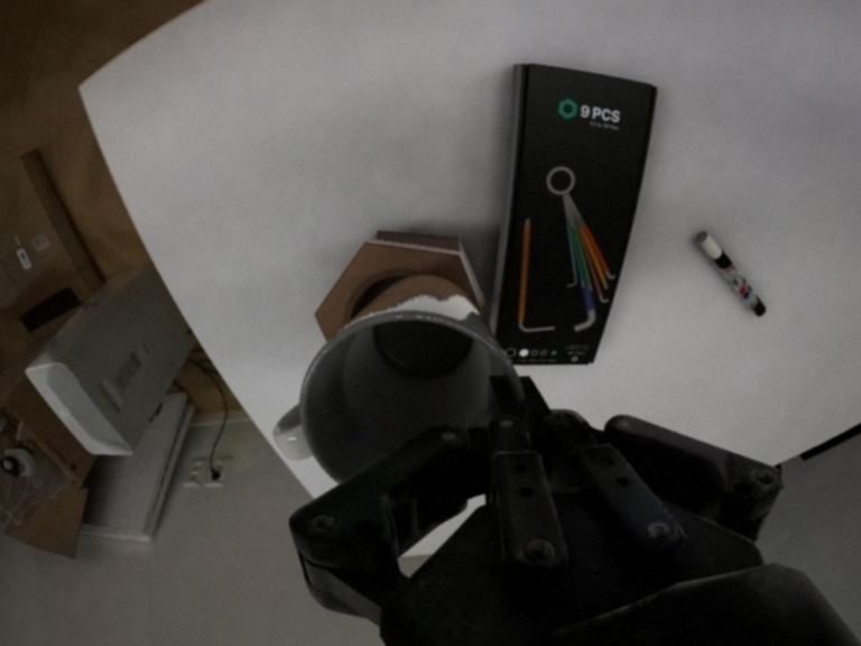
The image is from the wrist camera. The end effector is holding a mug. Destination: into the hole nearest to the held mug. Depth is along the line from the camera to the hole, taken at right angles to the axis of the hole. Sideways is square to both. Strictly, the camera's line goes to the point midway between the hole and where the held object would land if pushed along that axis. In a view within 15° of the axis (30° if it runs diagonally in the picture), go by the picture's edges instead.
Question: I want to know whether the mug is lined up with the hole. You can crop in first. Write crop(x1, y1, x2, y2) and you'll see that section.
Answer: crop(300, 220, 590, 510)
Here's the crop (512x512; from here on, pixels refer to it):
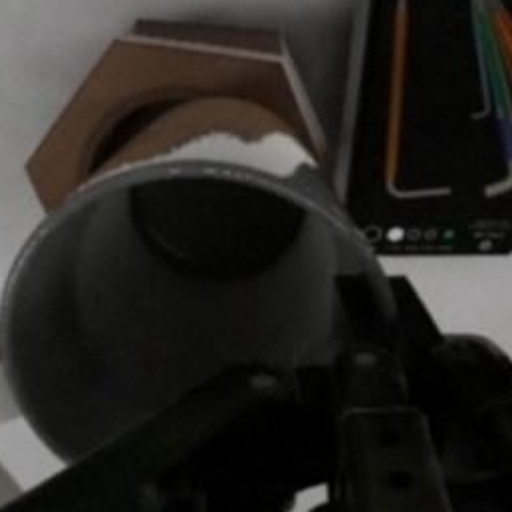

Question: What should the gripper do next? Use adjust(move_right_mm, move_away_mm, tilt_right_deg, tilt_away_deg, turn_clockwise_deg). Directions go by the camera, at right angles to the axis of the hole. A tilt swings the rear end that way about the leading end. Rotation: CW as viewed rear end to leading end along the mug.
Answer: adjust(-13.5, 11.7, -4, 1, 0)
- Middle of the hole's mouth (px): [178, 191]
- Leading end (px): [219, 191]
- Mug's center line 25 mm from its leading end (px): [216, 211]
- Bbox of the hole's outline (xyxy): [88, 99, 272, 278]
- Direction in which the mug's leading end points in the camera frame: [0.02, -0.26, 0.96]

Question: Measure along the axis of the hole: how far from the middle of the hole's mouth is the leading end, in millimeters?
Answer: Unclear at this size: about 0 to 23 mm. A closer look would help.
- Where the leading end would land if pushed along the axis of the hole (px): [222, 181]
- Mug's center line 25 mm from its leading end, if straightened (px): [211, 210]
